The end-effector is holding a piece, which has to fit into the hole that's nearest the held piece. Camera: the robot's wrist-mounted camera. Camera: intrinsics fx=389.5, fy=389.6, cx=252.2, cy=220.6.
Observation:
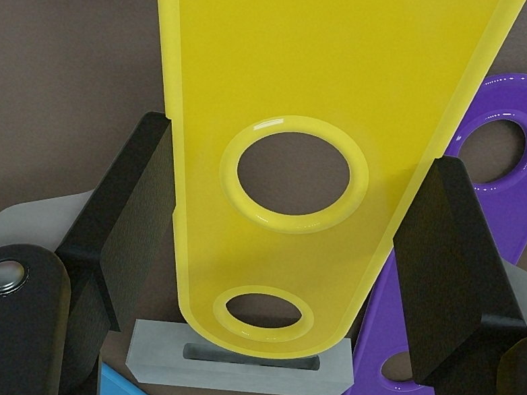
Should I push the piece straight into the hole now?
No. Swing the piece's tail end 10° toward the viewer, pivoting on its leading end. Turn it 5° anticlockwise, as seen from its tail end. Move the piece 0.7 mm to the left and 2.3 mm away from the viewer. Then guide it straight in.
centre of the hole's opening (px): (251, 356)
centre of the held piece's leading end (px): (254, 352)
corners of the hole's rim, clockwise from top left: (184, 342), (319, 354), (320, 371), (181, 358)
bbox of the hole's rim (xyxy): [181, 342, 320, 371]
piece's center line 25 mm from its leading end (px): (262, 314)
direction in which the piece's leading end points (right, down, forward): [-0.10, 0.70, 0.71]
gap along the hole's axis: 14.2 mm
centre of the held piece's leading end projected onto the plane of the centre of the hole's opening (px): (251, 363)
